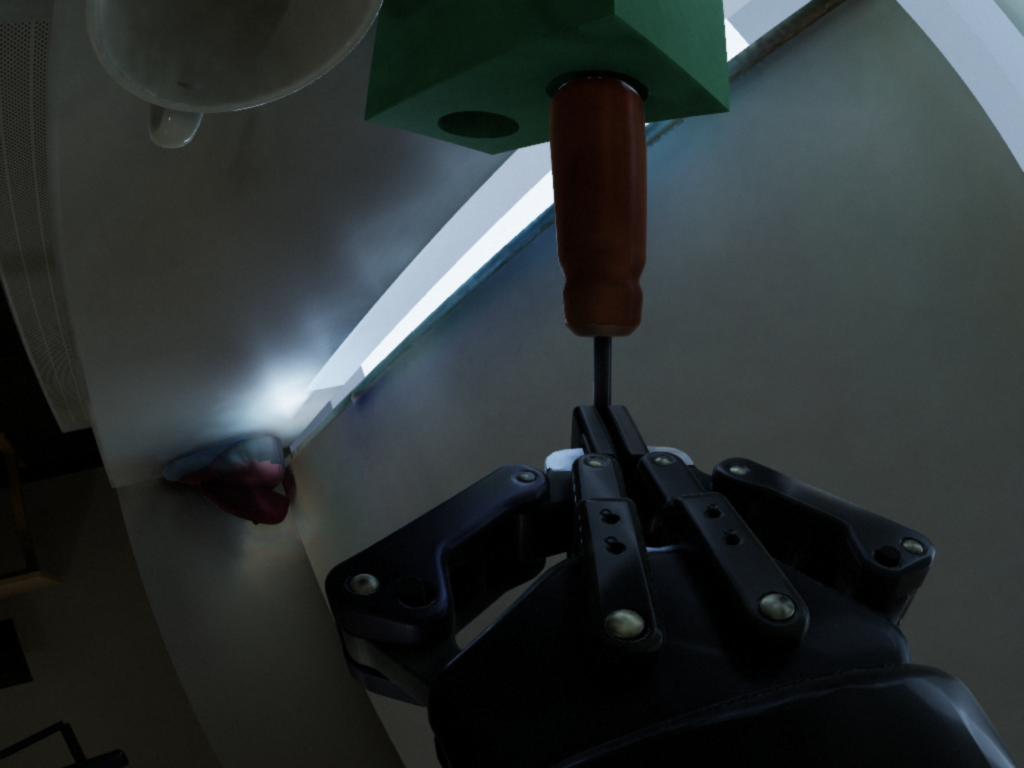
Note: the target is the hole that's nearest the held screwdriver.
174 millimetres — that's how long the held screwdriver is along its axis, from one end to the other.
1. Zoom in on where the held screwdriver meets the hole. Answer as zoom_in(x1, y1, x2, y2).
zoom_in(370, 0, 920, 550)
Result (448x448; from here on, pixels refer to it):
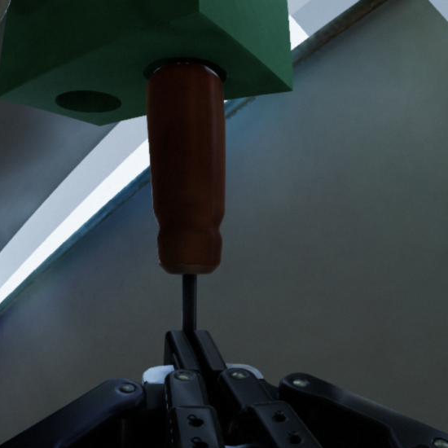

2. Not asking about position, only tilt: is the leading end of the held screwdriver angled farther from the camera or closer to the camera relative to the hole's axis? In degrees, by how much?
5° farther

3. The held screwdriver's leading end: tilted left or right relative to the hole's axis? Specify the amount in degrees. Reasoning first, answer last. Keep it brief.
Leading end at (183, 78)
50 mm back along its center line: (188, 185)
If it were straight, that would be at (179, 187)
The difference has a component of 8.3 px right
At about 2.42 px/mm, that's 8.3 / 2.42 = 3.4 mm
Its rear end leans asin(3.4 / 50) = 4° that way, so its leading end points left
=> 4° left

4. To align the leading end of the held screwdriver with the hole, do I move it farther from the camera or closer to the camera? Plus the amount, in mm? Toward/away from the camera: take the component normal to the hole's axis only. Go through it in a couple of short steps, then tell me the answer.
Leading end at (183, 78), hole at (185, 74)
Gap along the axis ≈ 4.0 mm
Pushed straight in, it lands at (184, 70)
Its miss has a component of 4.8 px closer to the camera
Scale that way ≈ 0.89 px/mm
Offset = 4.8 / 0.89 = 5.4 mm
=> 5.4 mm farther
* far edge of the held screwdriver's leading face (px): (183, 93)
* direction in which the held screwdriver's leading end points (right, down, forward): [0.00, -1.00, -0.04]
